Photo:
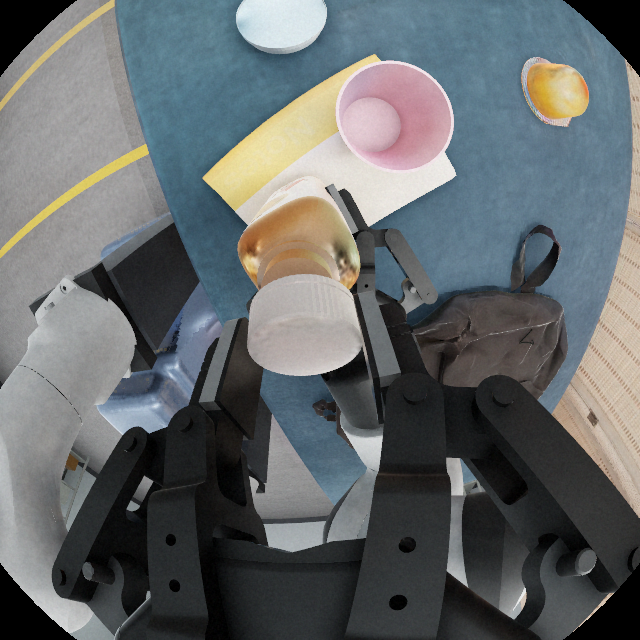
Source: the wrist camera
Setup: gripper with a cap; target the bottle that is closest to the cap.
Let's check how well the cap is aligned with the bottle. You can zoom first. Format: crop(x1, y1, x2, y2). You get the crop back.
crop(230, 210, 410, 390)
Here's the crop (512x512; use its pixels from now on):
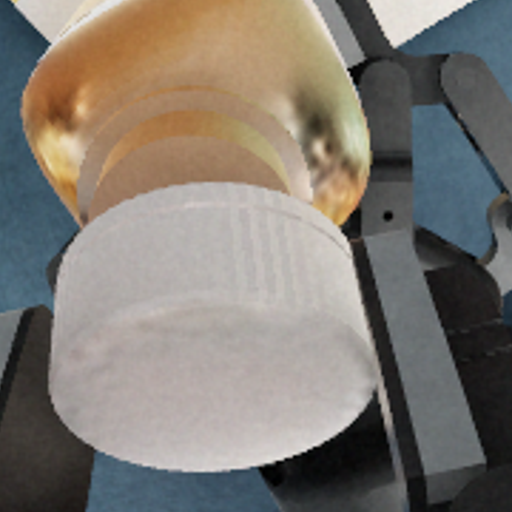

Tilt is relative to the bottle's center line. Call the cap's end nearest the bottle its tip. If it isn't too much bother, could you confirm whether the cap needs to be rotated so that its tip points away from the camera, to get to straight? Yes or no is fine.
Yes

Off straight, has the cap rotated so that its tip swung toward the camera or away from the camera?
Toward the camera

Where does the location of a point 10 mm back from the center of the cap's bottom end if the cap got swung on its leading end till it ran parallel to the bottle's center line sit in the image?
x=207, y=336

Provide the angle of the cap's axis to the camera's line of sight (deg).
51°

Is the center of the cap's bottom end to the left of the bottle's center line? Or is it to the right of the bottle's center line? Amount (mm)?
right, 2.6 mm

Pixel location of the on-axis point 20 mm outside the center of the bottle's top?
x=186, y=310

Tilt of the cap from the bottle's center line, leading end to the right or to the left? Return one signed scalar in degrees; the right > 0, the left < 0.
-4

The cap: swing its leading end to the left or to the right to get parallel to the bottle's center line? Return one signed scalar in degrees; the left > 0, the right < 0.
-4

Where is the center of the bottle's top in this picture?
x=190, y=234

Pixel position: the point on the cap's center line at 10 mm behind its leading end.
x=211, y=354

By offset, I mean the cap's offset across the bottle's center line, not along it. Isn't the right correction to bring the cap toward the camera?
No

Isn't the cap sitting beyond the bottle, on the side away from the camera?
No

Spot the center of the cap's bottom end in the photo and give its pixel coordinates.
x=207, y=290

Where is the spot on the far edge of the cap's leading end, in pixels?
x=200, y=372

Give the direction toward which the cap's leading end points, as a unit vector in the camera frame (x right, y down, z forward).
[-0.09, -0.80, 0.60]

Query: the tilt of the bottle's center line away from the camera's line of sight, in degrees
29°

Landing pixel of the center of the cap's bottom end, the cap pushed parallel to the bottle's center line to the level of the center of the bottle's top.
x=208, y=221

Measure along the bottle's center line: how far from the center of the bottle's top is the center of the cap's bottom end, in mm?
18.6 mm

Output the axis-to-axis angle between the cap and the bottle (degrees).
18°
